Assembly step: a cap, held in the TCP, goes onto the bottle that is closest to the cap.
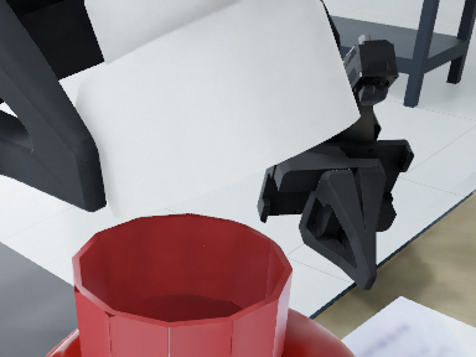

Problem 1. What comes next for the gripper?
Tilt the cap's tail end 22° to the right and 18° toward the viewer, pivoting on its leading end. Shift the cap 8.8 mm to the left and 5.8 mm toward the viewer. Then slide it straight on.
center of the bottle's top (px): (180,262)
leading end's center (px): (231,166)
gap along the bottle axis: 16.2 mm
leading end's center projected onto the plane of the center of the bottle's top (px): (227,247)
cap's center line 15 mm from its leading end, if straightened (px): (235,78)
